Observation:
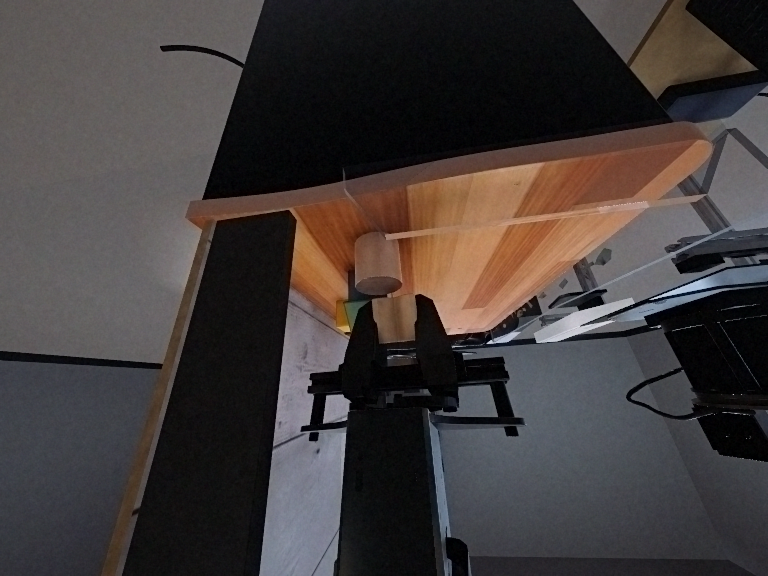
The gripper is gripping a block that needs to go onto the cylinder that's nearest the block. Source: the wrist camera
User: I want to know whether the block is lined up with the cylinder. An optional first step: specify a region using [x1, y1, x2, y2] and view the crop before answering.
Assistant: [340, 250, 470, 380]
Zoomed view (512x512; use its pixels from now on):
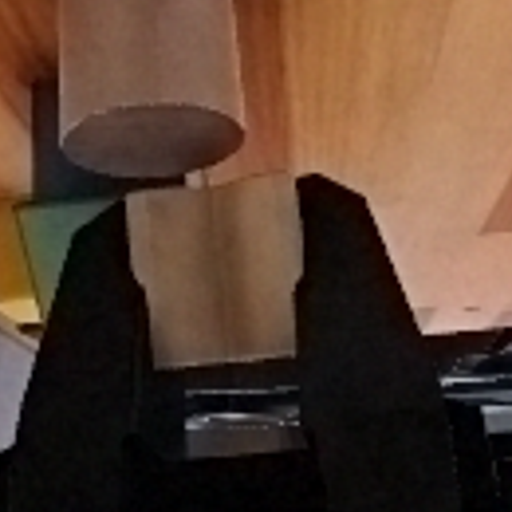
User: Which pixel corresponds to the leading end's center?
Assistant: (218, 193)
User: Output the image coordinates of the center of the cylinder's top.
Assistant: (153, 144)
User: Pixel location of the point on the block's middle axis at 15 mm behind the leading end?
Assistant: (230, 292)
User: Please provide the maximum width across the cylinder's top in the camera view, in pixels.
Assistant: 185
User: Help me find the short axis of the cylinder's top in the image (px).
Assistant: 73
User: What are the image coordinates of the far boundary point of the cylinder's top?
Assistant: (158, 178)
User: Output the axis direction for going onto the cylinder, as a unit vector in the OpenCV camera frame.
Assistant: [-0.06, -0.92, 0.39]
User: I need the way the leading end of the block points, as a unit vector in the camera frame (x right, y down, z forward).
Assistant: [-0.10, -0.97, 0.23]
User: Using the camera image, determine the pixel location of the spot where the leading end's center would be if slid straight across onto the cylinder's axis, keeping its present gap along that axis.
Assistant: (156, 194)
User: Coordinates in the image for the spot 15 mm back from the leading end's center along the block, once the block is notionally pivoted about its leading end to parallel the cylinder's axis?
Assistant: (226, 289)
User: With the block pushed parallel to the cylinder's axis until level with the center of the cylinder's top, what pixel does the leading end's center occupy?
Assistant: (214, 144)
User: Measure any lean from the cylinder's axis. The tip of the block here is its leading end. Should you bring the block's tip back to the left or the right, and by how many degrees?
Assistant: The right, 2°
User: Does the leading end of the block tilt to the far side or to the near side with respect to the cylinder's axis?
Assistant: Near side
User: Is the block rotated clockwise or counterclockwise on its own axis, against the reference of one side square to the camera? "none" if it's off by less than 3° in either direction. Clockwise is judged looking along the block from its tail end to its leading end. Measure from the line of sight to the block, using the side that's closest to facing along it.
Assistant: Counterclockwise
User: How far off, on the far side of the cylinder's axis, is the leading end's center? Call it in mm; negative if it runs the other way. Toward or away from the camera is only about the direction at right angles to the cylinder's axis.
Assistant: +1.5
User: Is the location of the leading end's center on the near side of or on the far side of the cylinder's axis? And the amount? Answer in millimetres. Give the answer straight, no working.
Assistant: 1.5 mm to the far side
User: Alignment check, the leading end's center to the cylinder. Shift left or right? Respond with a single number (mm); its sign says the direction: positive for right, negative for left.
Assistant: -9.5
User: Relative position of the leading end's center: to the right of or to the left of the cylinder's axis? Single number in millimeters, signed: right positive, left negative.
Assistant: +9.5
